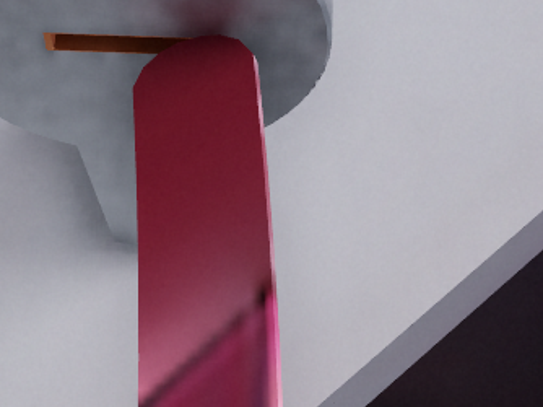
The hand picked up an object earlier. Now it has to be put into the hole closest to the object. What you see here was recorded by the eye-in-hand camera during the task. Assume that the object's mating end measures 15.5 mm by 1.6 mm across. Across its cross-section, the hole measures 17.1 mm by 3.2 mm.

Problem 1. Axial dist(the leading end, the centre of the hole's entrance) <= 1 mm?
Yes
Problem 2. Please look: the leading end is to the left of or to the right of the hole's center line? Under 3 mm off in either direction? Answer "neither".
Right
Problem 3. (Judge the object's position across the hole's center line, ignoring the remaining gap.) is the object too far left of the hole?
no
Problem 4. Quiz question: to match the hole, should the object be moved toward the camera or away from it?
Away from it
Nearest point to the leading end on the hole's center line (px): (121, 46)
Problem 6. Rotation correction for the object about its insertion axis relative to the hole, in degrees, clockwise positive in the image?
+19
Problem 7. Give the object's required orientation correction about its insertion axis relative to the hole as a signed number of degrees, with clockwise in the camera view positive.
19°
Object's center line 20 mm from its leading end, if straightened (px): (185, 186)
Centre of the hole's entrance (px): (122, 44)
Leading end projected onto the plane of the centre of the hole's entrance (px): (196, 39)
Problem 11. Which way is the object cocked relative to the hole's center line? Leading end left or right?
Left
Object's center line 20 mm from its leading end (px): (196, 186)
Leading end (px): (196, 41)
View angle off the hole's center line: 53°
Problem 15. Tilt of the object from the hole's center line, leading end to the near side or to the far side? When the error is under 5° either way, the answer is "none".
none
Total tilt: 3°
